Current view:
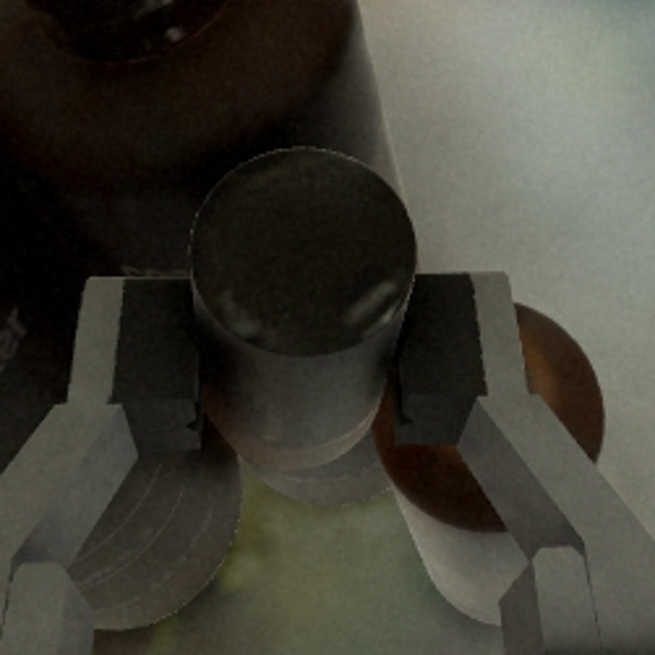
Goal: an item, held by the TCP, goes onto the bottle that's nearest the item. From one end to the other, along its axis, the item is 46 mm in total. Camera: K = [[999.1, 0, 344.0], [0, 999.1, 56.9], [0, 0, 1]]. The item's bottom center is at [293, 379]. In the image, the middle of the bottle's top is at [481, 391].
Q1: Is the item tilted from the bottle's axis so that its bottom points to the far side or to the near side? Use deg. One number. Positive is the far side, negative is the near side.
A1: 5.1
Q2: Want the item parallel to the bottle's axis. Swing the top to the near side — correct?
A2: No
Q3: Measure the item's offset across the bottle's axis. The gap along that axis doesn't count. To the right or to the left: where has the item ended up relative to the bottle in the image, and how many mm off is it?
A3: To the left, 28.3 mm
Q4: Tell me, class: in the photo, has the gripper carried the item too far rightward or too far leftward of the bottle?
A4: It has carried it too far leftward.
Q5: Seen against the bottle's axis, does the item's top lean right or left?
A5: Right
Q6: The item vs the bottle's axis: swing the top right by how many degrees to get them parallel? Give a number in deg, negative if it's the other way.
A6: -12.4
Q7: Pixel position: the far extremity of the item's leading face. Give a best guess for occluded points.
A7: [270, 298]
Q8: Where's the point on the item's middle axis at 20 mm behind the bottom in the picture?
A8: [297, 328]
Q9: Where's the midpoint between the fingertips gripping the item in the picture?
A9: [298, 284]
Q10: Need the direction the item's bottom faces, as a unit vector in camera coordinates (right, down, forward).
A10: [-0.07, 0.60, 0.79]
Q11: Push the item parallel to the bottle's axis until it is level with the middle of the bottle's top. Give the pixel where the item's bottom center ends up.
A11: [328, 441]
